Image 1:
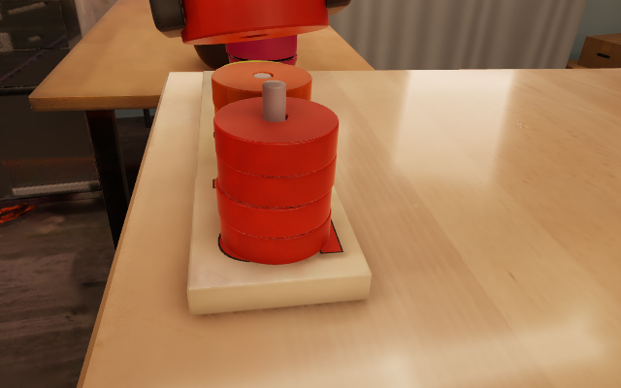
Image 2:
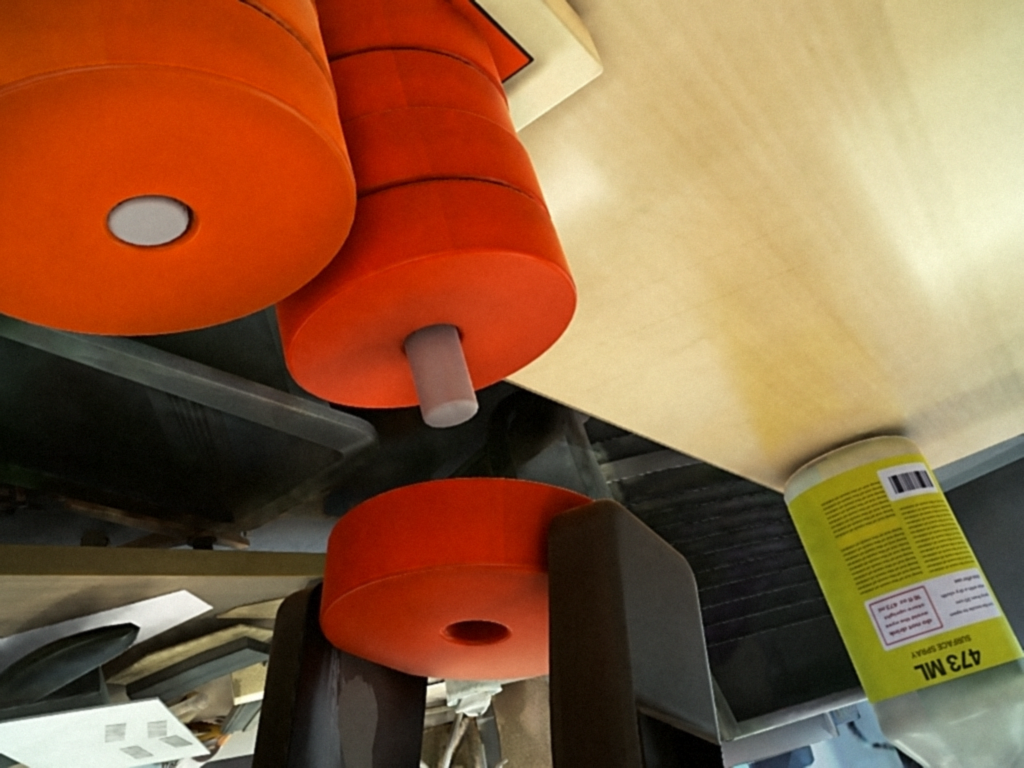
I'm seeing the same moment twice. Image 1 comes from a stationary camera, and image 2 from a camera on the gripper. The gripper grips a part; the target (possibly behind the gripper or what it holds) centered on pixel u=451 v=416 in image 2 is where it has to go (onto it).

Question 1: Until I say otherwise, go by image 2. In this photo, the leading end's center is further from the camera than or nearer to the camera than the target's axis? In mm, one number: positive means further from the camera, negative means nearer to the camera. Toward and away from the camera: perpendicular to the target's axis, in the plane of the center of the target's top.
8.6

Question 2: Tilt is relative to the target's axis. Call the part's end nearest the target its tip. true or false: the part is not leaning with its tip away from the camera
false

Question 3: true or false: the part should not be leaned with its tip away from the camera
true

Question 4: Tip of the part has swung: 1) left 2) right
2

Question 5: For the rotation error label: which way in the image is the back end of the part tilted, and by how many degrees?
Left, 14°
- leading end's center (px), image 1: (256, 36)
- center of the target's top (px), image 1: (274, 83)
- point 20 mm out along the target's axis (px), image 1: (274, 8)
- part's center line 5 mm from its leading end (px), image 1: (254, 15)
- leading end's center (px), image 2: (481, 550)
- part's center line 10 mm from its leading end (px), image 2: (480, 629)
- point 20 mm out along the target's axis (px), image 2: (494, 575)
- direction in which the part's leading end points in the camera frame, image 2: [-0.01, -0.82, 0.58]
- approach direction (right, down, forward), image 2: [-0.27, -0.87, 0.41]
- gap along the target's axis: 14.6 mm
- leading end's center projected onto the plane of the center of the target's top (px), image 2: (452, 443)
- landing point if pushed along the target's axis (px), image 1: (257, 91)

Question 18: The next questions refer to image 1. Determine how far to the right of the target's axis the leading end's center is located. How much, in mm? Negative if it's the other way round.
-4.5
